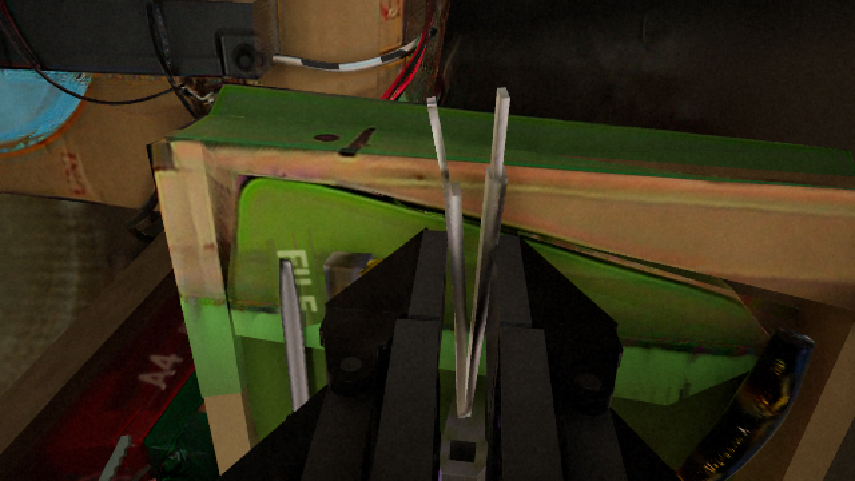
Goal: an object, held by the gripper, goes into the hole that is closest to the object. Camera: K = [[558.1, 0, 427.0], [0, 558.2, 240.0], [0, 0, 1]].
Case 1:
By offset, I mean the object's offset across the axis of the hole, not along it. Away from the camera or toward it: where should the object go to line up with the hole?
Away from it
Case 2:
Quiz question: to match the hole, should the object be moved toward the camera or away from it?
Away from it
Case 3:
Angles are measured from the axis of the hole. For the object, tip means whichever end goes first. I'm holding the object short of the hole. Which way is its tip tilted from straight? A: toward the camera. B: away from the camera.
B
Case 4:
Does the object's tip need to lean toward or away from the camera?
It needs to lean toward the camera.
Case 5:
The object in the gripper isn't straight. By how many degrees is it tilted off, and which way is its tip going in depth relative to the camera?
8°, tip away from the camera
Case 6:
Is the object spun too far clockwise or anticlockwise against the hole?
anticlockwise
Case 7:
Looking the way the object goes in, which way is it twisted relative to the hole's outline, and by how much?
Counterclockwise, 10°
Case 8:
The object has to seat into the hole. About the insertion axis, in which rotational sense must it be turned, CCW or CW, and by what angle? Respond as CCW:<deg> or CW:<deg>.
CW:10
